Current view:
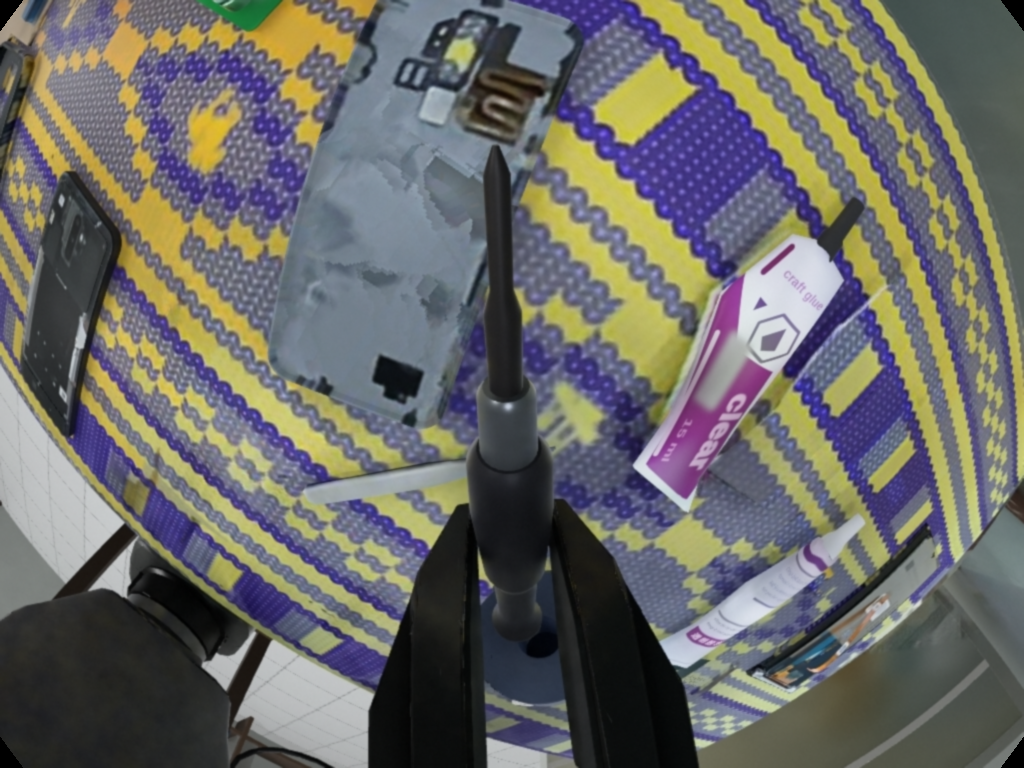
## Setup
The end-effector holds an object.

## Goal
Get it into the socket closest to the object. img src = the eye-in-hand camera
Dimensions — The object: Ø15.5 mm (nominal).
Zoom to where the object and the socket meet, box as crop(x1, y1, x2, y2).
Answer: crop(450, 540, 590, 680)
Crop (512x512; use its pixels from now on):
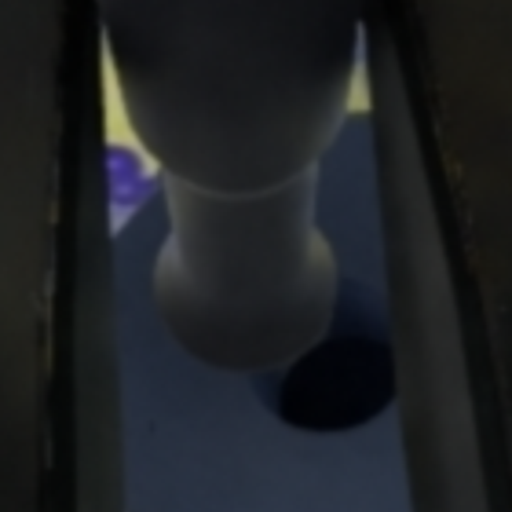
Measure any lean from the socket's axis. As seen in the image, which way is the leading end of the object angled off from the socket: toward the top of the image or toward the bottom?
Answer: bottom
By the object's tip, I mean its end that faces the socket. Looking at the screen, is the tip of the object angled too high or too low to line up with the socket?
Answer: Too low
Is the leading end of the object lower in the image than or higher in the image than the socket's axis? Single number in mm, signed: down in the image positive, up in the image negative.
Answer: -2.1
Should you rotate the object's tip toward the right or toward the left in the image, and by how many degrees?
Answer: Toward the right, 6°
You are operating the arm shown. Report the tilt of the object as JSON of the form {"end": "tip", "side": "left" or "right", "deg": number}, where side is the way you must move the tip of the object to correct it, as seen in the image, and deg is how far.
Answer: {"end": "tip", "side": "right", "deg": 6}
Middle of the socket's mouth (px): [327, 353]
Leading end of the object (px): [246, 290]
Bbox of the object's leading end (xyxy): [156, 209, 336, 374]
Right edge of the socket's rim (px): [411, 348]
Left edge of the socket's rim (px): [243, 356]
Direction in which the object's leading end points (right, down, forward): [0.02, 0.72, 0.69]
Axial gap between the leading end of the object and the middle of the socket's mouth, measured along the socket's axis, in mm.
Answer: Hard to tell when looking along the axis: roughly 16 to 33 mm. A look from the side would settle it.
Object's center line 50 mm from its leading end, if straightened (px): [139, 105]
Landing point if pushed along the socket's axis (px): [273, 336]
